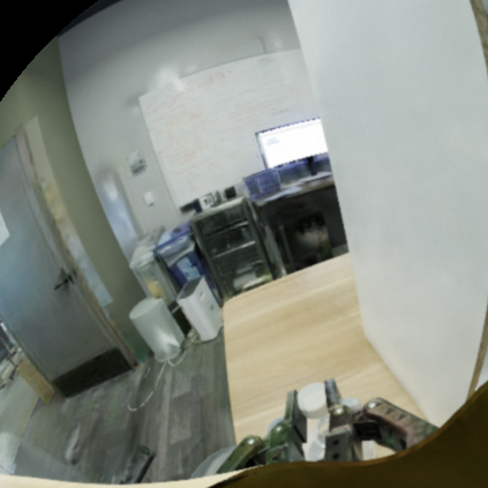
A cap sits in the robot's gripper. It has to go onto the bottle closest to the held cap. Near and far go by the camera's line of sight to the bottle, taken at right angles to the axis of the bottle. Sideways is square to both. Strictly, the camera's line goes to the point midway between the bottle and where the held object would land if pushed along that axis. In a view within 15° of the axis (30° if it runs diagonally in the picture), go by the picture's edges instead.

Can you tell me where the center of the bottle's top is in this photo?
[327, 425]
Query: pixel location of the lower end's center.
[317, 404]
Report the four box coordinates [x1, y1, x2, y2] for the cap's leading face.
[301, 390, 334, 419]
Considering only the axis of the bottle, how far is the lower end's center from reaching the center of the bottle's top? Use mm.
24.3 mm
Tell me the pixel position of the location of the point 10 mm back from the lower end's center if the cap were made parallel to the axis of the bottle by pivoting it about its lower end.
[314, 396]
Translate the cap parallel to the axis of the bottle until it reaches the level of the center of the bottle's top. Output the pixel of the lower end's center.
[325, 421]
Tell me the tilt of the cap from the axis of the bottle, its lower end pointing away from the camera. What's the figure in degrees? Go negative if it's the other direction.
-3
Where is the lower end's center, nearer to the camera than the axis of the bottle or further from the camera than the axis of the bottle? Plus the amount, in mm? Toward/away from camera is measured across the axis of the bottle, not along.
4.4 mm further
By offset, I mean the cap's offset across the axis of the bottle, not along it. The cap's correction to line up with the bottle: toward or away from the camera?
Toward
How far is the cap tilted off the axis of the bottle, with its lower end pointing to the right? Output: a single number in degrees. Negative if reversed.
5
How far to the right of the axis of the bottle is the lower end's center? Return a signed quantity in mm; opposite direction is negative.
-0.7
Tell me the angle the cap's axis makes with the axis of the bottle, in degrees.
6
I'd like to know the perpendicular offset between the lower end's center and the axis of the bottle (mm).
4.4
